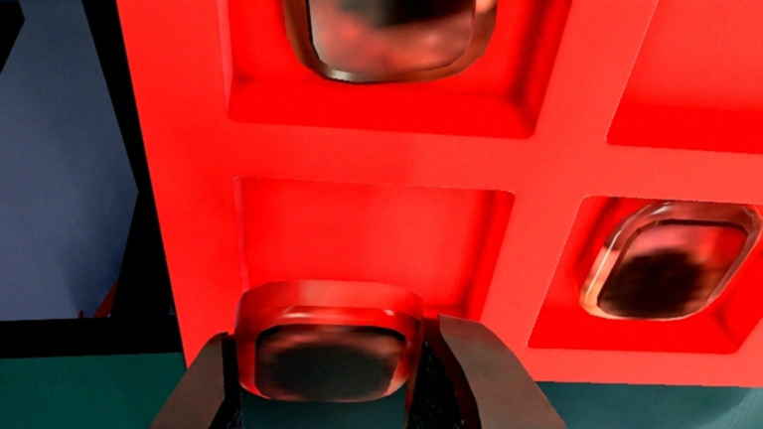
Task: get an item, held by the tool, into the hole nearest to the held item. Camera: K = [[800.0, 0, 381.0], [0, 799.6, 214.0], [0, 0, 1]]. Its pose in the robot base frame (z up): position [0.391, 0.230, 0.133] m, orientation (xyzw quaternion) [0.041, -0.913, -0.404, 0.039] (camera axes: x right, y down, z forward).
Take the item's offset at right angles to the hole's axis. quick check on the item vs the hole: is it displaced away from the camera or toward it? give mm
toward the camera, 6.6 mm
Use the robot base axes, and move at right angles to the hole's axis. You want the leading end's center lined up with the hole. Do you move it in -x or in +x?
-x
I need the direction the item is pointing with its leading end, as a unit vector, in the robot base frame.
[0.01, -0.15, -0.99]
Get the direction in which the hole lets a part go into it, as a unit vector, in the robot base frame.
[0.00, 0.00, -1.00]
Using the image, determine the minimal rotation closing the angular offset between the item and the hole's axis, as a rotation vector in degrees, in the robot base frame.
[9, 1, 0]
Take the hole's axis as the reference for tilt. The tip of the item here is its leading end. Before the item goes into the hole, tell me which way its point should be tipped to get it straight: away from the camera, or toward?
Away
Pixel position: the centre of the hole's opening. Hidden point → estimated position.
(367,273)
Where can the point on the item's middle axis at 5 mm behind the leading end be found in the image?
(327,346)
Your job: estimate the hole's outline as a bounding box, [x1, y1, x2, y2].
[232, 177, 524, 347]
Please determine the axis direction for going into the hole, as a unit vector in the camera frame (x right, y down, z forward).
[-0.04, -0.74, 0.67]
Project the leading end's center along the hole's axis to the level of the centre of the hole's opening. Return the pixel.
(327,253)
